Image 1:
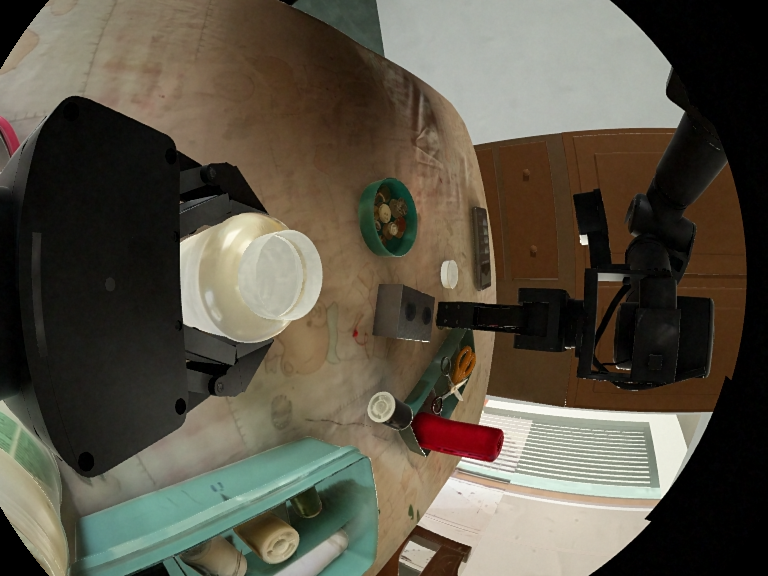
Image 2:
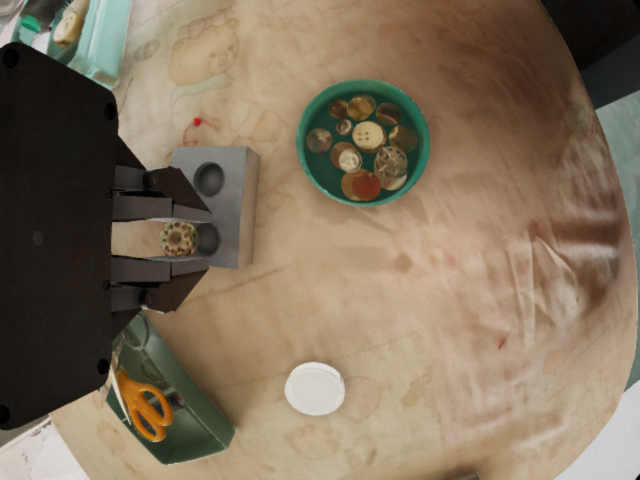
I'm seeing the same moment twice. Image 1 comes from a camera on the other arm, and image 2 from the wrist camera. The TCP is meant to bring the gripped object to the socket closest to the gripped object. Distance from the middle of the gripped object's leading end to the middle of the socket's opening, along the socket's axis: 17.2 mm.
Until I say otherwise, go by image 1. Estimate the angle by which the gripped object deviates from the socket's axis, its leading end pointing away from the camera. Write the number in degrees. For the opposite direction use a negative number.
3

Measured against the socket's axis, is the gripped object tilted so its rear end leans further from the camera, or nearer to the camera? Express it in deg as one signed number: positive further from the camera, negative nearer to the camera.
-3

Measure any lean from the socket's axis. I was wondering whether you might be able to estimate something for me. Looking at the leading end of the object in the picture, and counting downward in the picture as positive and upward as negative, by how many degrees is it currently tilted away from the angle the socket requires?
+9°

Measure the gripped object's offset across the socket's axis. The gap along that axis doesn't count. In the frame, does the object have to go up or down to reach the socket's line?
It has to go up in the frame.

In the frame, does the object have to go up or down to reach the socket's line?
It has to go up in the frame.
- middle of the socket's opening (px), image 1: (426,315)
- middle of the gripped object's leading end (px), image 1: (439,321)
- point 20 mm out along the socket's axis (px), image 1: (442,316)
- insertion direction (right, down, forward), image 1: [-0.81, -0.01, 0.58]
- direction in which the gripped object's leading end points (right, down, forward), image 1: [-0.78, 0.15, 0.61]
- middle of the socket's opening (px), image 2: (204,239)
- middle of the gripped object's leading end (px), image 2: (183,239)
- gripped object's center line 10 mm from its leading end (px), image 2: (176,239)
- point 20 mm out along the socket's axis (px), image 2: (188,241)
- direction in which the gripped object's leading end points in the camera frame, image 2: [-0.06, 0.00, 1.00]
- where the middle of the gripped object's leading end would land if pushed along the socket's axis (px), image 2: (196,238)
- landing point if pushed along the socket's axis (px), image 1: (426,320)
